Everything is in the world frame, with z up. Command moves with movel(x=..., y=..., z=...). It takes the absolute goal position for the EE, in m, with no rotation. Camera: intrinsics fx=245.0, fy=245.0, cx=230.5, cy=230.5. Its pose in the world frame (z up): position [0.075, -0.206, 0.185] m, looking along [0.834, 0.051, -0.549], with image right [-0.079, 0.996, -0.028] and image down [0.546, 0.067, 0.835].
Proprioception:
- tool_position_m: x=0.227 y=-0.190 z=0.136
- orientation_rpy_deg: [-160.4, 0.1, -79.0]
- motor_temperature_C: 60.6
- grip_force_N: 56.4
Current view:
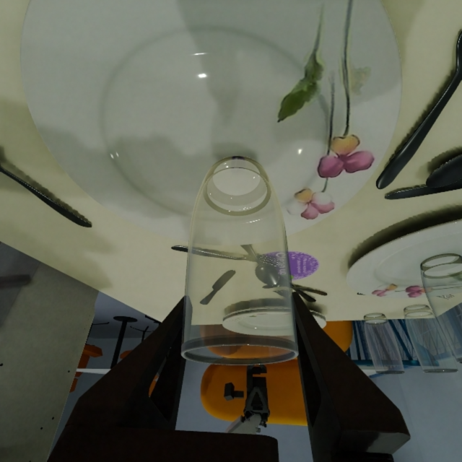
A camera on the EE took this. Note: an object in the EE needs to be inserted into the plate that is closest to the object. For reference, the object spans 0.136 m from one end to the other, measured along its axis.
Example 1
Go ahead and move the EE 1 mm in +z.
movel(x=0.227, y=-0.190, z=0.137)
